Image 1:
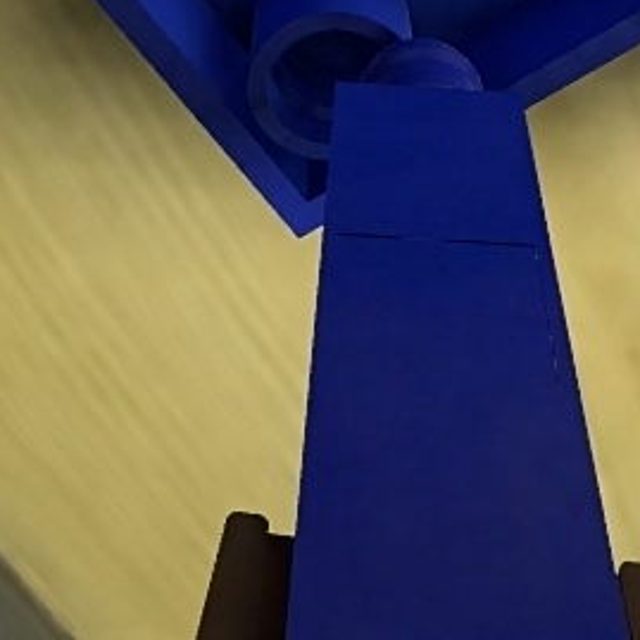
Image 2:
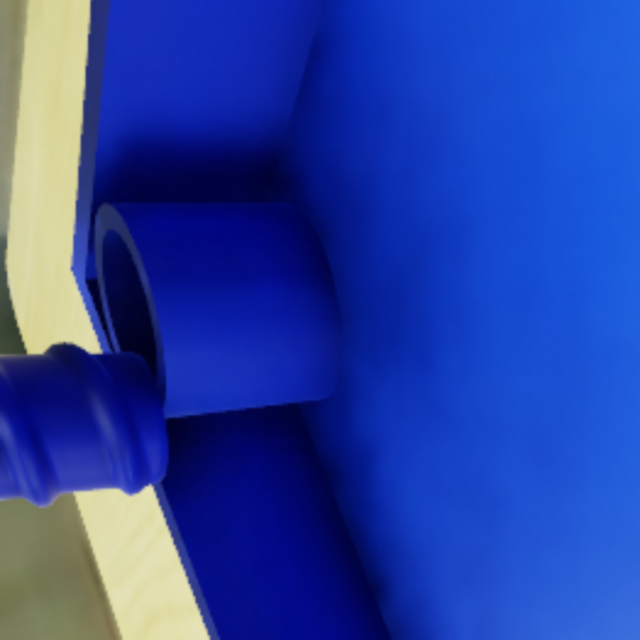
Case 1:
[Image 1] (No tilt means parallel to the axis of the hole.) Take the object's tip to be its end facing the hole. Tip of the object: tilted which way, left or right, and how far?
4° to the right
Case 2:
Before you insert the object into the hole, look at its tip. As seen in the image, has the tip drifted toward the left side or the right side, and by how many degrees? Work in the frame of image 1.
The right side, 4 degrees
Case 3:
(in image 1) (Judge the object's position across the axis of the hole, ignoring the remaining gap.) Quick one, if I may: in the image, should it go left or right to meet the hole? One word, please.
left
